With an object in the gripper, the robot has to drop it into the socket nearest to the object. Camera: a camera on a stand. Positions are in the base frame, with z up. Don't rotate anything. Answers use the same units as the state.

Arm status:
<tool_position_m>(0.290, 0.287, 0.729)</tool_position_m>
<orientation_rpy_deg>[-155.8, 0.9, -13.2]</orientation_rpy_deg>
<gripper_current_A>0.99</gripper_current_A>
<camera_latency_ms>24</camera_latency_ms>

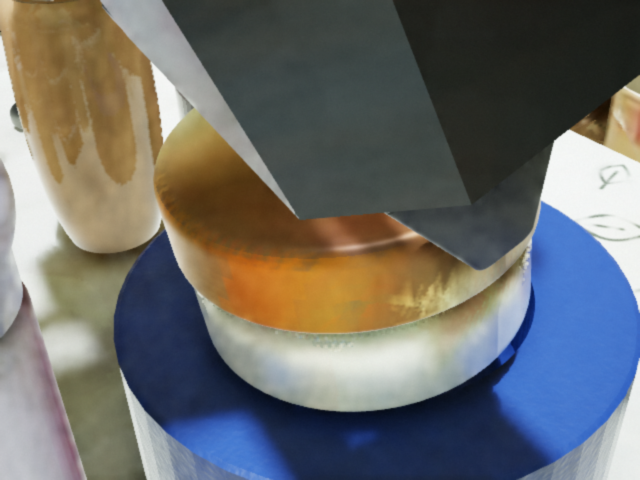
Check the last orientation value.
[-155.8, 0.9, -13.2]

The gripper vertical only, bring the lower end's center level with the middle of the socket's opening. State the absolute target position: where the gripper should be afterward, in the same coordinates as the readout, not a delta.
(0.290, 0.287, 0.722)
